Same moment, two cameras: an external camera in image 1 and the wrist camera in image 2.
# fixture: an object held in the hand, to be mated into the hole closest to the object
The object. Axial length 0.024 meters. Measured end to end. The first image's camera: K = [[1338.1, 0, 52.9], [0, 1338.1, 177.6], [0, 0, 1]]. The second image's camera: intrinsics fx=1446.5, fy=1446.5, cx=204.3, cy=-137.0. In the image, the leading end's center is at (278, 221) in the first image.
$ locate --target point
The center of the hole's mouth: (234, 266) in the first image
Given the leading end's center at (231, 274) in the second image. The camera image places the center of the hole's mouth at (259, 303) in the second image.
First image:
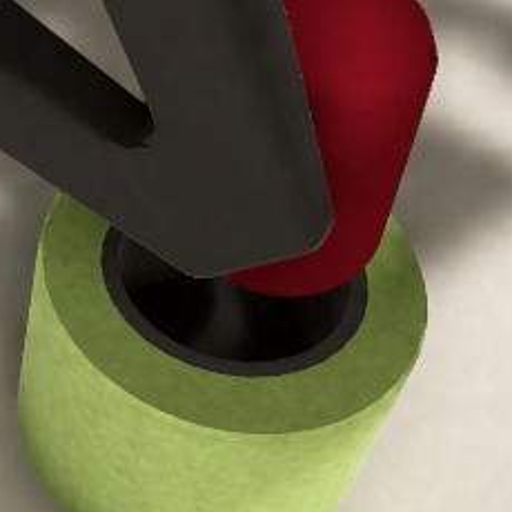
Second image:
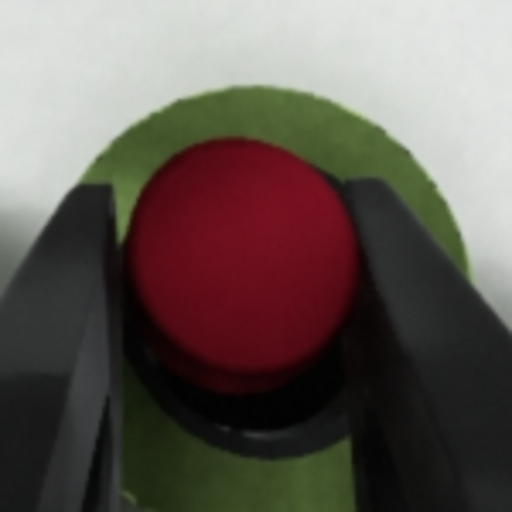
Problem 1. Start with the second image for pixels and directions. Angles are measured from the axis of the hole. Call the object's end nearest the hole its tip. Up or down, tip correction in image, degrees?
Down 2°

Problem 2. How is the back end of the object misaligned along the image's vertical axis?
Tilted down

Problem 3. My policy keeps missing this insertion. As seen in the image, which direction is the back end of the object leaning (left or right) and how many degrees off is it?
Right, 3 degrees

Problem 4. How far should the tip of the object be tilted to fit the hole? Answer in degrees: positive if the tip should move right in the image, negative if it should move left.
+3°

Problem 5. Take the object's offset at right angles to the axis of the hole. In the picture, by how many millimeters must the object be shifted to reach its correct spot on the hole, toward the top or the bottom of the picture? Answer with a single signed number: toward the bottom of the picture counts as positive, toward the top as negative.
+1.9 mm
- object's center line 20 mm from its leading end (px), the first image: (323, 62)
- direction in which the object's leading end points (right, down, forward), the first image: [-0.05, 0.65, 0.76]
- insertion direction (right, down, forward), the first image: [-0.10, 0.67, 0.74]
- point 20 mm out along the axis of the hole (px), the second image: (281, 288)
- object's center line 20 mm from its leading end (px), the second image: (262, 262)
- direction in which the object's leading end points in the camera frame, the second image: [-0.09, 0.31, 0.95]
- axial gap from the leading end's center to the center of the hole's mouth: 5.4 mm
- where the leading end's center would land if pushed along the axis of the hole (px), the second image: (227, 278)
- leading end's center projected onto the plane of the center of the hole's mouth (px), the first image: (265, 258)
